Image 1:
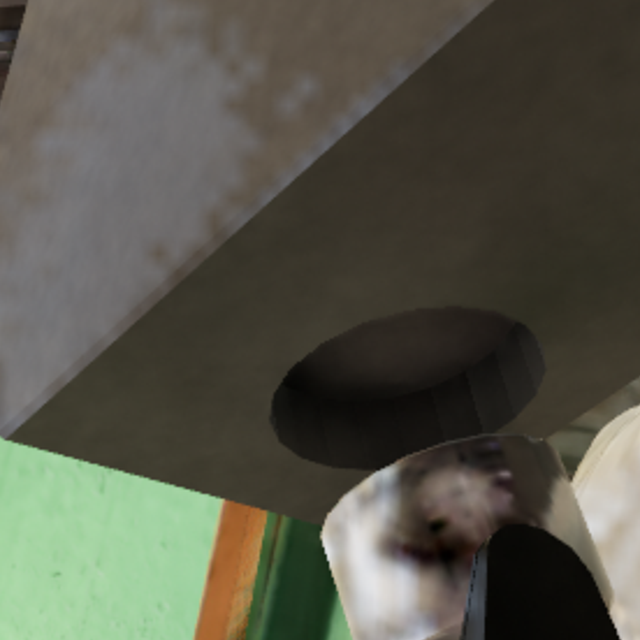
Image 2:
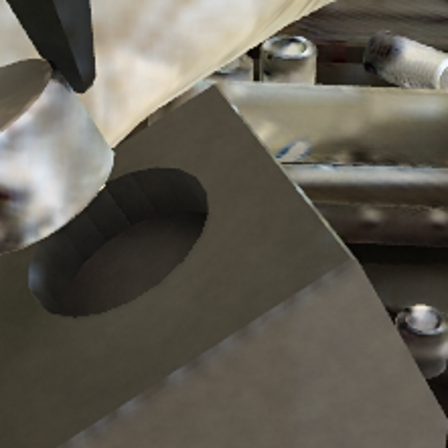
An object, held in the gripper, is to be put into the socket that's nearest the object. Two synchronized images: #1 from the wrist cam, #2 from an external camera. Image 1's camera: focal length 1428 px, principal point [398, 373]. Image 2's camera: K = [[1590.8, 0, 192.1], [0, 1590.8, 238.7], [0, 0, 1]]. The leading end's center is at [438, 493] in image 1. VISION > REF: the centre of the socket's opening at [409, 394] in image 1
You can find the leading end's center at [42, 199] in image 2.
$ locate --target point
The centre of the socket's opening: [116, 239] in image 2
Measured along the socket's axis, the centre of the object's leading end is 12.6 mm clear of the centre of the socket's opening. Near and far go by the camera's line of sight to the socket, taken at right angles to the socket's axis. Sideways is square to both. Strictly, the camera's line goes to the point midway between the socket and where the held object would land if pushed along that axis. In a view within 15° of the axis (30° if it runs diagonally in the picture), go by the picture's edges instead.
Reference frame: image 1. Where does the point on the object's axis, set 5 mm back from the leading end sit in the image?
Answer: [461, 555]
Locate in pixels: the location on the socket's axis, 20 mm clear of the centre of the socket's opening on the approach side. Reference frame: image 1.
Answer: [468, 618]
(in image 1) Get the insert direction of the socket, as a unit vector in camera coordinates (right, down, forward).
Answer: [-0.21, -0.81, 0.54]
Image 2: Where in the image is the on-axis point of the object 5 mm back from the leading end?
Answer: [16, 163]
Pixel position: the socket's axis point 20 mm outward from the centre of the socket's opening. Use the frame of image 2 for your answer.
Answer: [27, 109]
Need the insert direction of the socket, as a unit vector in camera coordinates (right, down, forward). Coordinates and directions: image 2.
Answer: [0.44, 0.68, 0.58]
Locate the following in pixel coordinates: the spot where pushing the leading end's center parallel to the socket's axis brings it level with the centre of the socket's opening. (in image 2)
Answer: [99, 279]
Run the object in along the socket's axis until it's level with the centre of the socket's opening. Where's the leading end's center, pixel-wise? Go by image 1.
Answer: [401, 353]
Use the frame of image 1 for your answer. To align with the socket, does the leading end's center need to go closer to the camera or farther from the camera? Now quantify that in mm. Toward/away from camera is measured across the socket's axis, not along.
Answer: Farther, 6.1 mm
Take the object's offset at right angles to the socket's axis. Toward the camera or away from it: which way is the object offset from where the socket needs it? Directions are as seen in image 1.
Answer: Toward
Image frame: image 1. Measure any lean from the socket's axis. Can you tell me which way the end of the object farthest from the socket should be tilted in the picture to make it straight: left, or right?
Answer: Left
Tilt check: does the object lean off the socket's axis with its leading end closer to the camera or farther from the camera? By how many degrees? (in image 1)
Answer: Closer, 6°
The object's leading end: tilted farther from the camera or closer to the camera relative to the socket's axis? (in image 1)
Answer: Closer
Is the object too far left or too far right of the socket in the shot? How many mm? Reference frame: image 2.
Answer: Left, 4.1 mm
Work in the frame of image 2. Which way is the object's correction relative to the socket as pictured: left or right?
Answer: Right
